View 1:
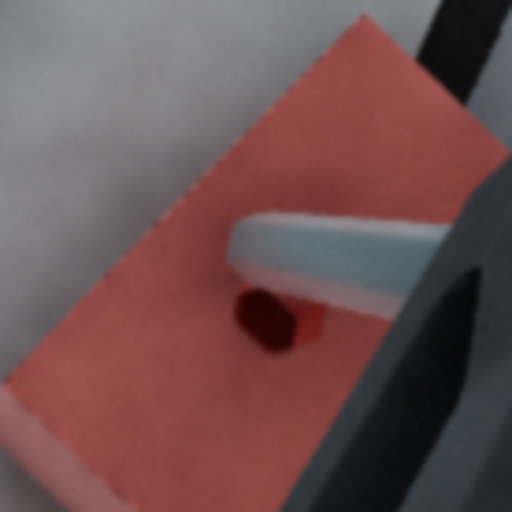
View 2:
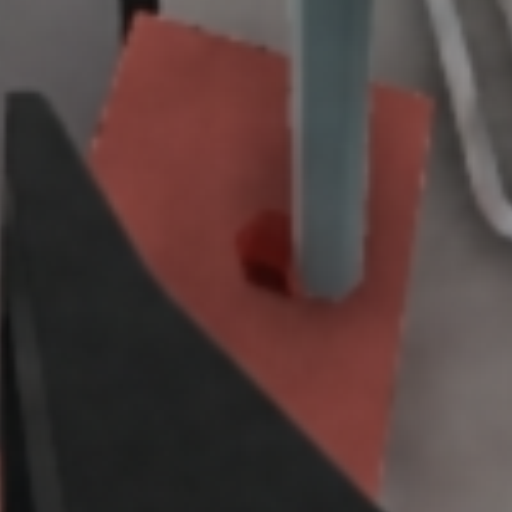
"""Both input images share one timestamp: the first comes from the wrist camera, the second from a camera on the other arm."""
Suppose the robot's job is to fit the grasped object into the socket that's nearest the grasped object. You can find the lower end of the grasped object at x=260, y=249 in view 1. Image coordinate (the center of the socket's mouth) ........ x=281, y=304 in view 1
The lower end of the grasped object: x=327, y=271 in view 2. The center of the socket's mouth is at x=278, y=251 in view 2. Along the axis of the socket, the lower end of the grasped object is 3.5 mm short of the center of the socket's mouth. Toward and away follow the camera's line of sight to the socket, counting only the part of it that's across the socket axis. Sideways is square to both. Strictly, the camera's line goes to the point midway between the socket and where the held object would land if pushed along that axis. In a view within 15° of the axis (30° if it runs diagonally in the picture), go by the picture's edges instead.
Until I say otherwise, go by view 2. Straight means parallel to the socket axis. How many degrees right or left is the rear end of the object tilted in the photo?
15° left.
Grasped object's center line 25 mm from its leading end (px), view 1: x=321, y=258
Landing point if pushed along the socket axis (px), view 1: x=254, y=256
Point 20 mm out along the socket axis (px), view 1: x=320, y=266
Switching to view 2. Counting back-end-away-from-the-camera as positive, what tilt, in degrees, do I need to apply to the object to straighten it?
-6 degrees
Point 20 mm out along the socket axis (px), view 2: x=308, y=187
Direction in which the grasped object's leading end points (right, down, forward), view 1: [-0.31, -0.07, 0.95]
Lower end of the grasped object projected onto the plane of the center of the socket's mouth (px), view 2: x=321, y=282
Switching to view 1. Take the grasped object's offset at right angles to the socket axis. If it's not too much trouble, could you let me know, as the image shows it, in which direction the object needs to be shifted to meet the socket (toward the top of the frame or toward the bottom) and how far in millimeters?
Toward the bottom of the frame, 5.7 mm
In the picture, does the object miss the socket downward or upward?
It misses upward in the picture.
